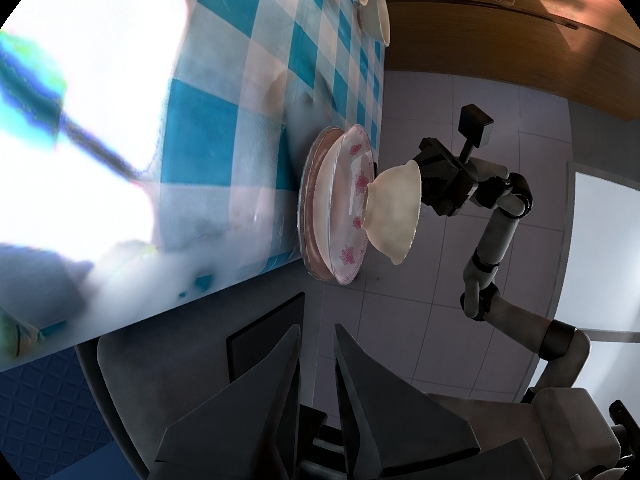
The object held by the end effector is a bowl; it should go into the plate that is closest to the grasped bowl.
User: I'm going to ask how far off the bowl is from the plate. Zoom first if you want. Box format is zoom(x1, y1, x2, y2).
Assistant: zoom(160, 10, 510, 360)
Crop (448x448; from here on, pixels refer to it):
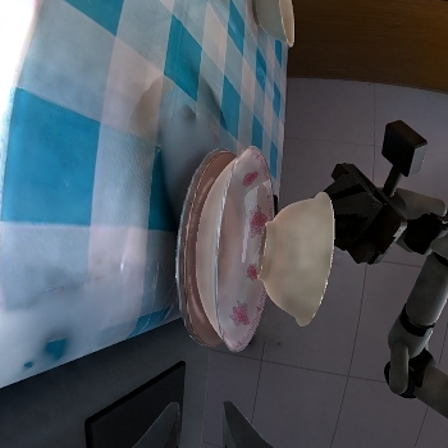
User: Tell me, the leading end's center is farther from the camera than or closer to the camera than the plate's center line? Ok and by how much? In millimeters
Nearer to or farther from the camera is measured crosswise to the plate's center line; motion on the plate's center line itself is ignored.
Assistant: Hard to tell from this view: somewhere between 13 mm closer and 6 mm farther. A closer look or another angle would help.
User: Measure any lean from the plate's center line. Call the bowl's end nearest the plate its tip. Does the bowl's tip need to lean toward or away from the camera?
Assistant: It needs to lean away from the camera.
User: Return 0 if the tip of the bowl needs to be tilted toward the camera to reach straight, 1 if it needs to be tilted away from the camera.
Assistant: 1
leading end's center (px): [262, 250]
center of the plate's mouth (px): [252, 248]
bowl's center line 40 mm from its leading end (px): [308, 258]
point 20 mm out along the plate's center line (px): [275, 251]
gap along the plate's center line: 11 mm
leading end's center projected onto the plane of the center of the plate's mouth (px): [249, 249]
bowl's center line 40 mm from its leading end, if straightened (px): [309, 255]
